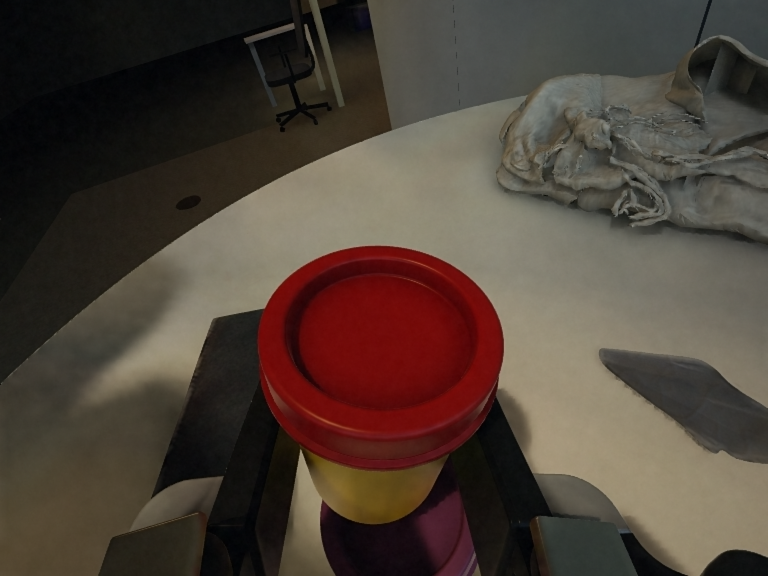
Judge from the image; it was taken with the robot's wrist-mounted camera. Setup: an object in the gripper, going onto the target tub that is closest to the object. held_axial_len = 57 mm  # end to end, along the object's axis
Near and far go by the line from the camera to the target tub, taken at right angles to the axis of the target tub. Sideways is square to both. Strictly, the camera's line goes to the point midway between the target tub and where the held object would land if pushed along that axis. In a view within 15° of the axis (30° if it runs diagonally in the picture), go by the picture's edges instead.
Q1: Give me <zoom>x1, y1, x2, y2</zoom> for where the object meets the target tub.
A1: <zoom>70, 156, 490, 576</zoom>
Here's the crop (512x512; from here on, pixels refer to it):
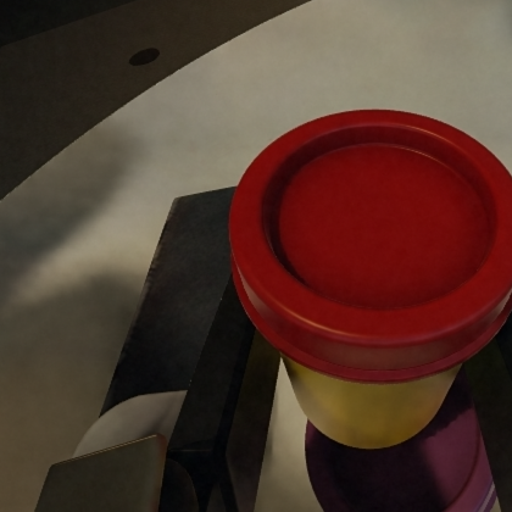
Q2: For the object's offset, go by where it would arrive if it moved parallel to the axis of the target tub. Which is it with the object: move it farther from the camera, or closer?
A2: Move it closer to the camera, 9.5 mm.
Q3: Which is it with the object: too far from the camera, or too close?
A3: Too far from the camera, 9.5 mm.
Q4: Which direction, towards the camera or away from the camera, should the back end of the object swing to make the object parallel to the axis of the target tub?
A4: Away
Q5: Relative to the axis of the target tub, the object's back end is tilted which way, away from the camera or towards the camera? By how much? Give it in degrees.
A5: 8° towards
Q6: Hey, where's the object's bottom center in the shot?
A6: (370, 360)
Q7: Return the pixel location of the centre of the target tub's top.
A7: (398, 424)
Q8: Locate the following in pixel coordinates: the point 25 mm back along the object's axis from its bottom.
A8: (374, 307)
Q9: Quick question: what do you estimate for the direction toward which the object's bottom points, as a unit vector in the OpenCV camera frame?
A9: [-0.04, 0.71, 0.70]
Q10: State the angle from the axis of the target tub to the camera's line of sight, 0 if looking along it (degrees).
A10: 19
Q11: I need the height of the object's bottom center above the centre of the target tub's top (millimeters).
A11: 16.0
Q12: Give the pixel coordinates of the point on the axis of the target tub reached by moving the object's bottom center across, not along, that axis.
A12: (385, 400)
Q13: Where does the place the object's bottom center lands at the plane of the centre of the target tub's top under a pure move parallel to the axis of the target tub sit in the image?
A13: (384, 386)
